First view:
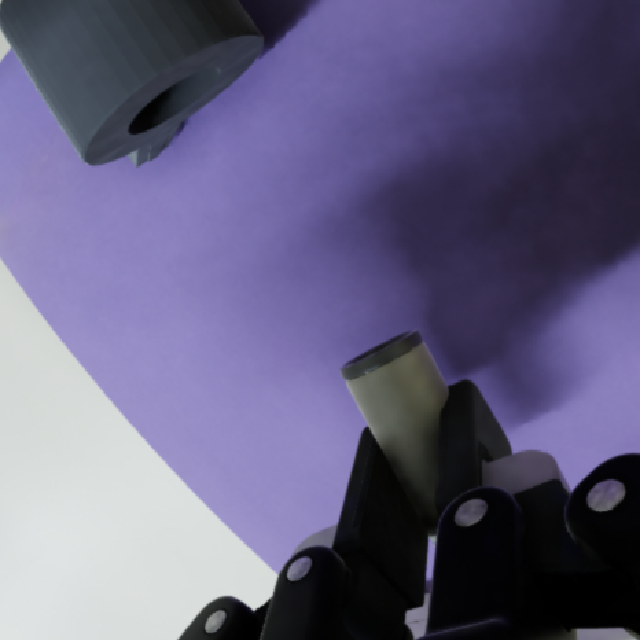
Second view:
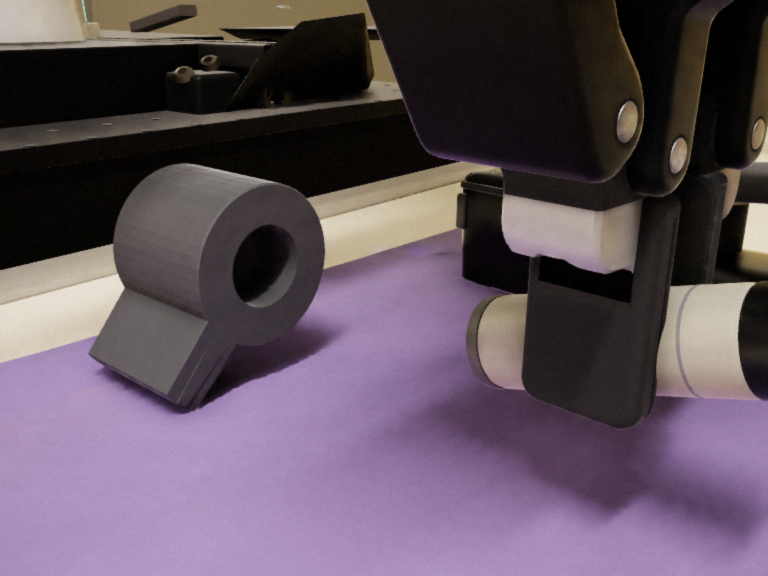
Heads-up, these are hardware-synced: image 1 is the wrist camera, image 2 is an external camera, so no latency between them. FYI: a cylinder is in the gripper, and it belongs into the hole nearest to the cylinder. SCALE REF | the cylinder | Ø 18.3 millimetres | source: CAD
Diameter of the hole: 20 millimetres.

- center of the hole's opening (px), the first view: (174, 101)
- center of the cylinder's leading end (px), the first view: (377, 348)
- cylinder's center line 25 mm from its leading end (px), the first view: (433, 455)
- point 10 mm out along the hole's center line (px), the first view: (202, 143)
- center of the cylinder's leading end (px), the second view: (494, 341)
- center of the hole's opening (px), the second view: (266, 266)
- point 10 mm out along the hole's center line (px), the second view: (294, 275)
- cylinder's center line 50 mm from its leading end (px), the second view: (755, 340)
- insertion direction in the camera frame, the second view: [-0.74, -0.23, 0.63]
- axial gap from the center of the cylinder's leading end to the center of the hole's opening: 62 mm
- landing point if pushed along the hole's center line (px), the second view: (281, 273)
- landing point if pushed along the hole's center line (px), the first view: (199, 85)
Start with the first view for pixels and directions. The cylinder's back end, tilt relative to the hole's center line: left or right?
left
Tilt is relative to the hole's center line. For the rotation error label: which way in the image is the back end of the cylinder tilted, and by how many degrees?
Left, 7°
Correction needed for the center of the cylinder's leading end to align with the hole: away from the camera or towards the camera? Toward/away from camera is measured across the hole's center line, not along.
towards
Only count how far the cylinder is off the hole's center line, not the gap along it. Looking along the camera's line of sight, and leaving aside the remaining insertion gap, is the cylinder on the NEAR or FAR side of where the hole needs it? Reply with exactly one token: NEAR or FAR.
FAR
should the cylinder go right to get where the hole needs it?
no
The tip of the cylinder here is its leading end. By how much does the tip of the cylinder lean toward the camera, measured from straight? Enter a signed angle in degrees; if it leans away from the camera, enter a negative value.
-15°
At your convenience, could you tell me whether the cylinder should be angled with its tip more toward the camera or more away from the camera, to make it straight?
Toward
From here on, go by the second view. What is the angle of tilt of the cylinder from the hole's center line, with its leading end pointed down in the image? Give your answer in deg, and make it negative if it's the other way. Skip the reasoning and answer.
14
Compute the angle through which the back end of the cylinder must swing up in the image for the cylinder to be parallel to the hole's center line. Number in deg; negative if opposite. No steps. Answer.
-14
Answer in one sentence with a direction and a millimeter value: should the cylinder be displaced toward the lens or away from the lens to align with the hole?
It should be displaced 5 mm toward the lens.
